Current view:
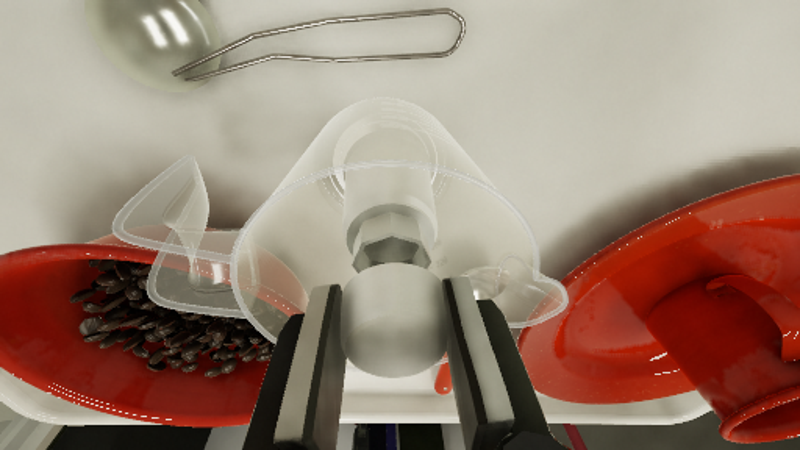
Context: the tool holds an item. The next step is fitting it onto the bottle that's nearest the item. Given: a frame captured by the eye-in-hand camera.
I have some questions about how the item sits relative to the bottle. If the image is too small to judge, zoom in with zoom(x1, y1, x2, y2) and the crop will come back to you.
zoom(260, 210, 460, 410)
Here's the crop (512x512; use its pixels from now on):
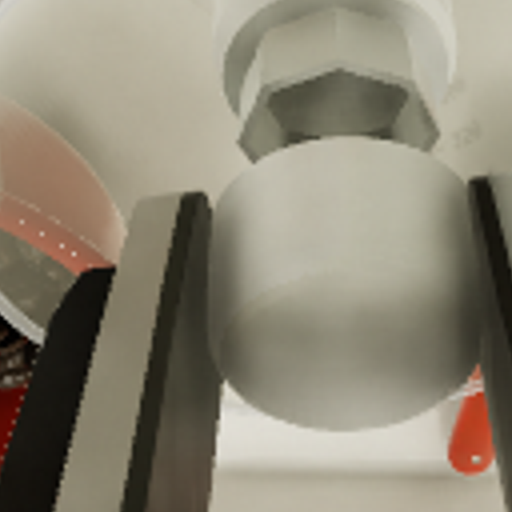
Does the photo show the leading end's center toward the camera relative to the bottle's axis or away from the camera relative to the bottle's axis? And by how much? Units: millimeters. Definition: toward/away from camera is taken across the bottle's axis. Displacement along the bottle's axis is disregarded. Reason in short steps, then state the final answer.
Leading end at [346, 243], bottle at [339, 139]
Gap along the axis ≈ 14.2 mm
Pushed straight on, it lands at [341, 155]
Its miss has a component of 16.5 px away from the camera
Scale that way ≈ 5.44 px/mm
Offset = 16.5 / 5.44 = 3.0 mm
Answer: Away, 3.0 mm
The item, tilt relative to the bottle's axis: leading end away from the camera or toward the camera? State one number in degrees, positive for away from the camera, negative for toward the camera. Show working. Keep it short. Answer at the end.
If it were straight, the item would be seen about 52° from end-on
It's seen about 48° from end-on
Its back end leans 52 - 48 = 4° toward the camera, so its leading end points away from the camera
Answer: 4
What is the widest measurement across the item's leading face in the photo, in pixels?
275 px
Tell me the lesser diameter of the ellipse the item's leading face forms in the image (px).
192 px
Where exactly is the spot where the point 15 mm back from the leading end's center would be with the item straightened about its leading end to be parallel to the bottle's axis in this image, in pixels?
[352, 363]
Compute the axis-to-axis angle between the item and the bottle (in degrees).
4°
